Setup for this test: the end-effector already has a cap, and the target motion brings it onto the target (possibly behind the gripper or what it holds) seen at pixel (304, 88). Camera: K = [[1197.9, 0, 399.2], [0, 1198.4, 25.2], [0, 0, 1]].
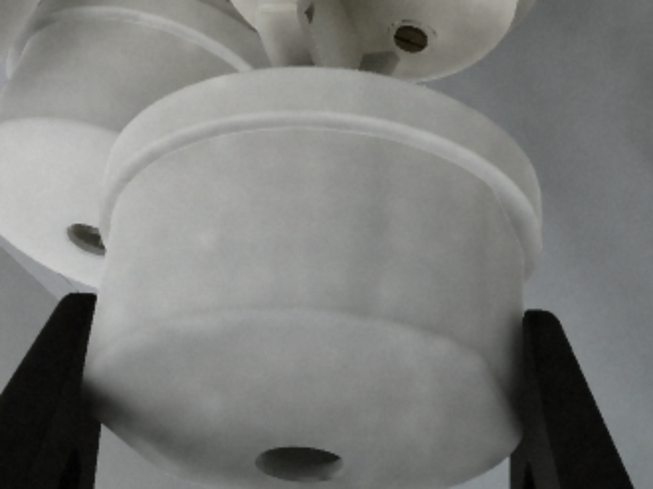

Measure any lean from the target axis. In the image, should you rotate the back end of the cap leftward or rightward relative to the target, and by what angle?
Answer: Leftward, 11°

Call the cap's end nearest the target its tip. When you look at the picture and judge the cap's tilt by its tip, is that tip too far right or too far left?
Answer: The tip is too far left.

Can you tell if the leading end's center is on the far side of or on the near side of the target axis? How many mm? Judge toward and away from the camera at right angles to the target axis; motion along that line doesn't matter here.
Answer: Far side, 0.8 mm
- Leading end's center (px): [324, 201]
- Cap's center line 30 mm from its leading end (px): [301, 453]
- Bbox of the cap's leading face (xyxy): [106, 64, 540, 305]
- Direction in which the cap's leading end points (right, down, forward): [0.03, -0.75, 0.66]
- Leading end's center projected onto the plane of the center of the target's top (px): [353, 110]
